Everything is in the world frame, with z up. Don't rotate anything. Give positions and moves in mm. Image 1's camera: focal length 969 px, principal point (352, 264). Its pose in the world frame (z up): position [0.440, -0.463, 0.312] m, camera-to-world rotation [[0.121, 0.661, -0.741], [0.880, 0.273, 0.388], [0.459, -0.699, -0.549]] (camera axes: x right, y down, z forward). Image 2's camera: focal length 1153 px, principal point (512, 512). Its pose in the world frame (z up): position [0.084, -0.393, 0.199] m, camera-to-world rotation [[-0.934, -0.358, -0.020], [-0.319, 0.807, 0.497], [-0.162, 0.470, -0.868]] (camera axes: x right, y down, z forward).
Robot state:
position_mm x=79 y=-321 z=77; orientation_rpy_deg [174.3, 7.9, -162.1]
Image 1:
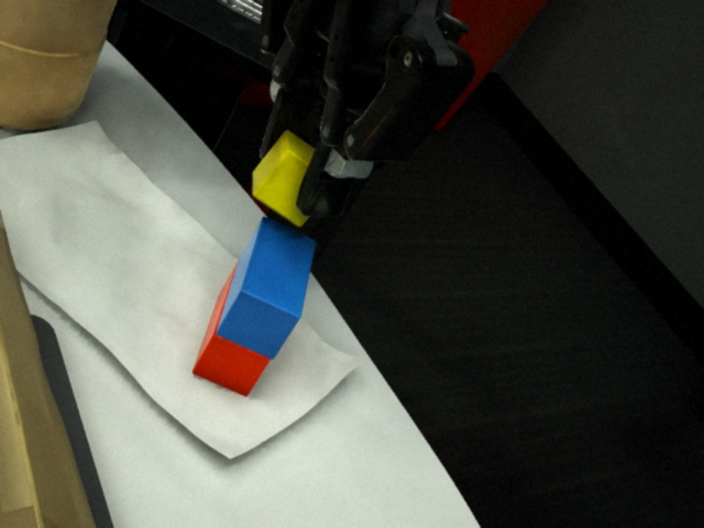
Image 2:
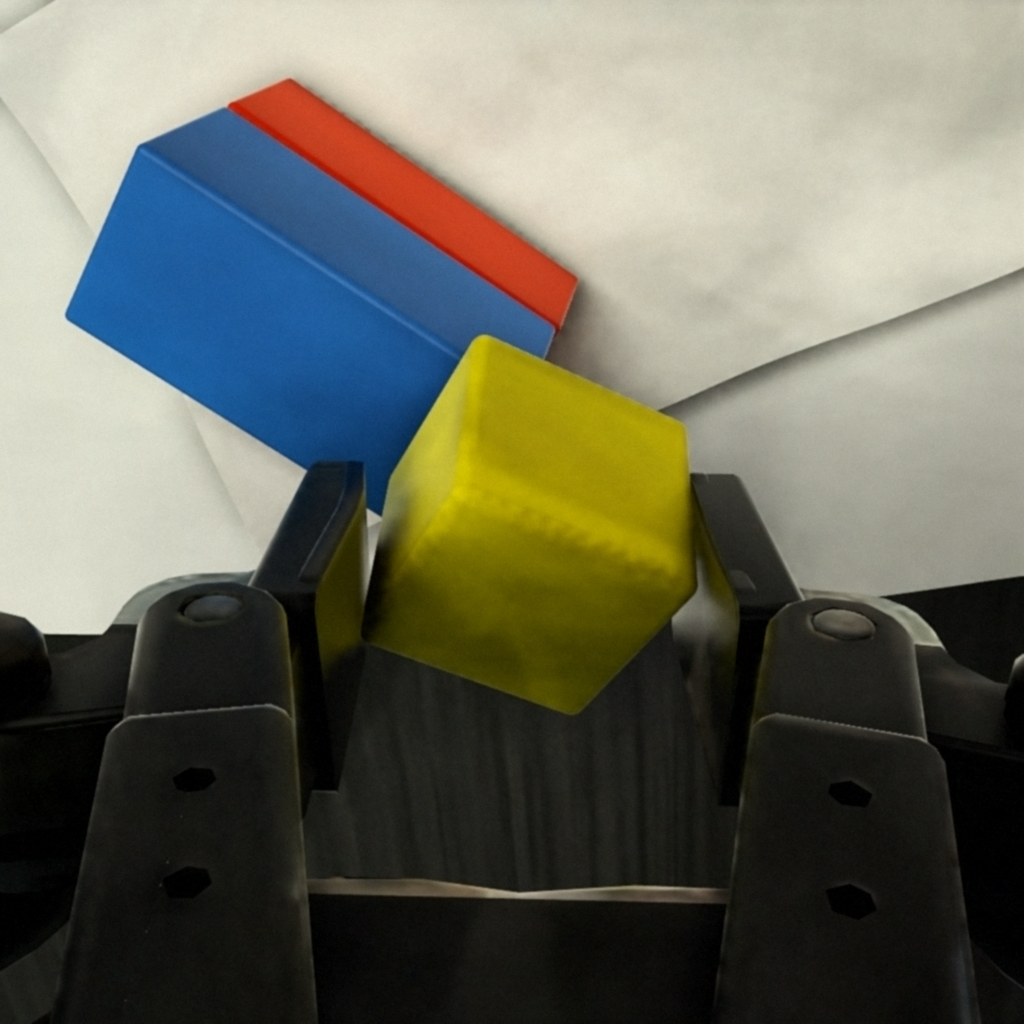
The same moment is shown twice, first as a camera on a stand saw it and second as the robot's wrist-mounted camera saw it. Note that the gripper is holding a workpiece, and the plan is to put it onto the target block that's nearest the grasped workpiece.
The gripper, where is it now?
x=79 y=-321 z=77
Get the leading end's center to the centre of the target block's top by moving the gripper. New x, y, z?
x=114 y=-317 z=69
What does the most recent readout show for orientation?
[174.3, 7.9, -162.1]
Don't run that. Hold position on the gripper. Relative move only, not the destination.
x=0 y=0 z=0
